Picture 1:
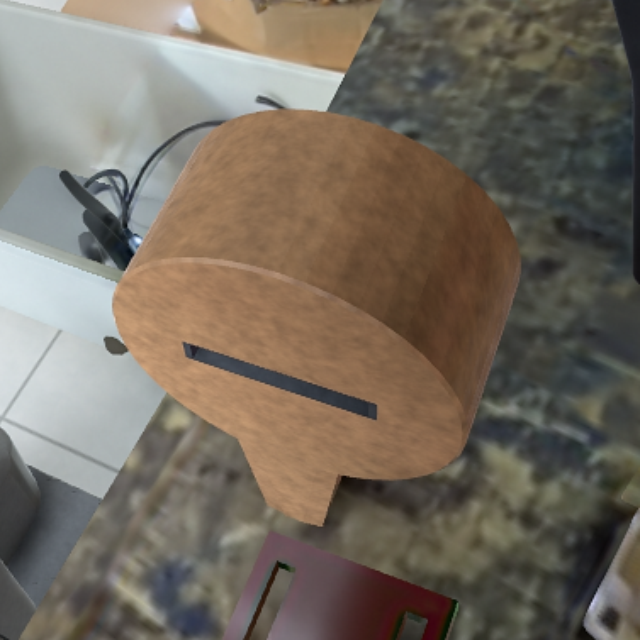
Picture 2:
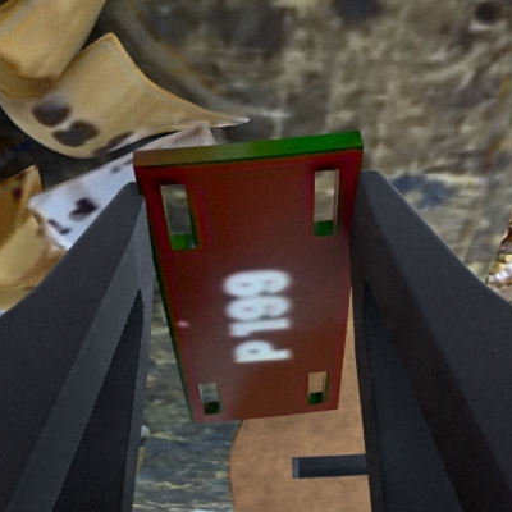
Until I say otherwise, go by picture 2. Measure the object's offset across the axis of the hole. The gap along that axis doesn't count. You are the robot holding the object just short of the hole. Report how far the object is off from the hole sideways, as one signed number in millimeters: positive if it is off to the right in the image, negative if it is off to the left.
-22.0 mm
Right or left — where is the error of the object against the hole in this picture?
Left
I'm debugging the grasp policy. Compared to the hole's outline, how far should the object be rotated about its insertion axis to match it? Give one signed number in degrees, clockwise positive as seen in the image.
6°
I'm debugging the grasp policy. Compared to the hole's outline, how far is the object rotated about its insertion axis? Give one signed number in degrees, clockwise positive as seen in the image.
-6°
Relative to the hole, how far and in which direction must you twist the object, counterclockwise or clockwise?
Twist it 6° clockwise.
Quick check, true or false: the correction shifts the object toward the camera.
True
